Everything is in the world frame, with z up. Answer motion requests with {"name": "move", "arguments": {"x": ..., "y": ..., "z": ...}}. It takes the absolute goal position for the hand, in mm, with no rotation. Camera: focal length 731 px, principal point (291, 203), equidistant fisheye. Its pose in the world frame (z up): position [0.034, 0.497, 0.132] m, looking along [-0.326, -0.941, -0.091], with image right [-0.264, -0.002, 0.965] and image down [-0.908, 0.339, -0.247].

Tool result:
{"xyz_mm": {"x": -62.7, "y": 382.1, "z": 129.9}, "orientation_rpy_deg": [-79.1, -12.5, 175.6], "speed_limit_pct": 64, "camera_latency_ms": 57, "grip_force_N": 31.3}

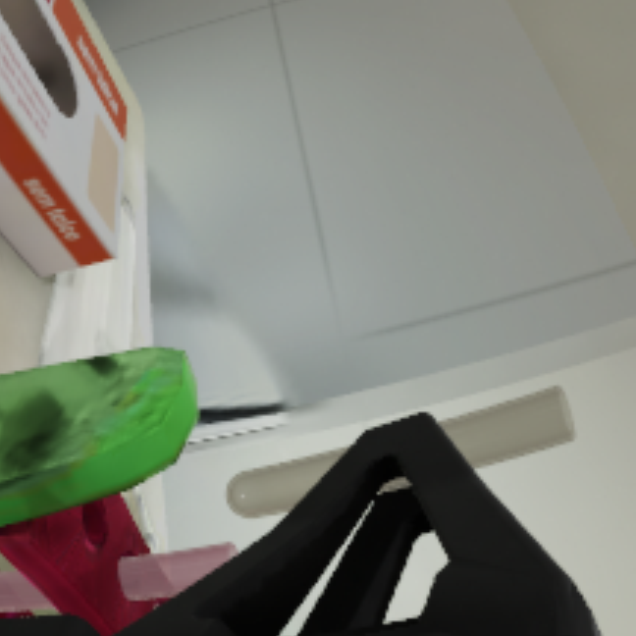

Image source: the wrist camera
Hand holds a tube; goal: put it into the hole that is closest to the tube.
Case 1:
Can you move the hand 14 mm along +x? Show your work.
Now at {"x": -62.7, "y": 382.1, "z": 129.9}
Move by {"x": 14.0, "y": 0.0, "z": 0.0}
x: -62.7 + 14.0 = -48.7
y: 382.1 + 0.0 = 382.1
z: 129.9 + 0.0 = 129.9
So: {"name": "move", "arguments": {"x": -48.7, "y": 382.1, "z": 129.9}}

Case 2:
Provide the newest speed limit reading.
64%
